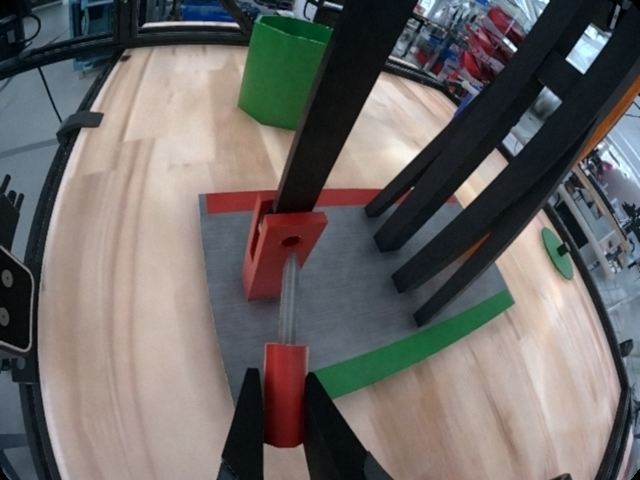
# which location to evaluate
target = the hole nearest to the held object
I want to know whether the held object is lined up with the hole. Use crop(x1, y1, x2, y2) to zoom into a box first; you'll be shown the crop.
crop(250, 220, 370, 340)
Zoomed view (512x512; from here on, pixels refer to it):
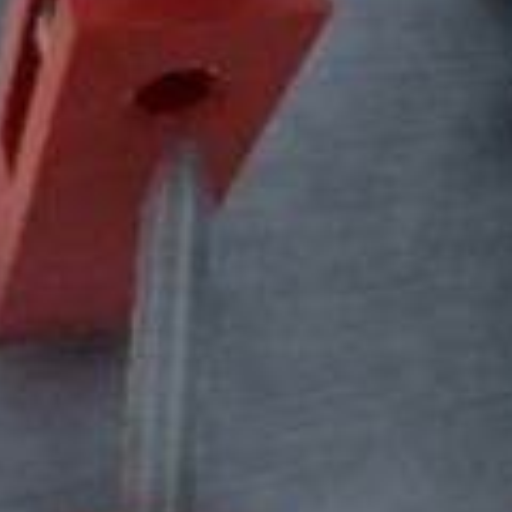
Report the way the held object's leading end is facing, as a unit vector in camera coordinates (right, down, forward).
[0.04, -0.94, 0.35]
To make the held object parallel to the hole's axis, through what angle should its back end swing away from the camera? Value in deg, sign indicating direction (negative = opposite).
-8
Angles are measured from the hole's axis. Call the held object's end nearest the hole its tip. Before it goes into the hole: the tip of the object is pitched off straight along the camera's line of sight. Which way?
Toward the lens
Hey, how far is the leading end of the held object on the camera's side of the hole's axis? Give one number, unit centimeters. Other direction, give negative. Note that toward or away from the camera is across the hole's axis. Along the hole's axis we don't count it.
-0.21
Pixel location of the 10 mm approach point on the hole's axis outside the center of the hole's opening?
x=208, y=202
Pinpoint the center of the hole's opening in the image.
x=176, y=99
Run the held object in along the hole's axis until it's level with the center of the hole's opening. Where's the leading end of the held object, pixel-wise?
x=174, y=112
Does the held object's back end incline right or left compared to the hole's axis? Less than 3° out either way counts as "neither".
left
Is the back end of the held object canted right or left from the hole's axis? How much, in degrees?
21° left
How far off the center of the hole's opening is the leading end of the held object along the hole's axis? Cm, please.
0.29 cm
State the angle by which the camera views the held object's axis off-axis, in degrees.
73
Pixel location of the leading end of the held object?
x=182, y=141
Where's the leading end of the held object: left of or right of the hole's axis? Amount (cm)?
0.05 cm left
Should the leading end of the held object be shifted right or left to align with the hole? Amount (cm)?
0.05 cm right
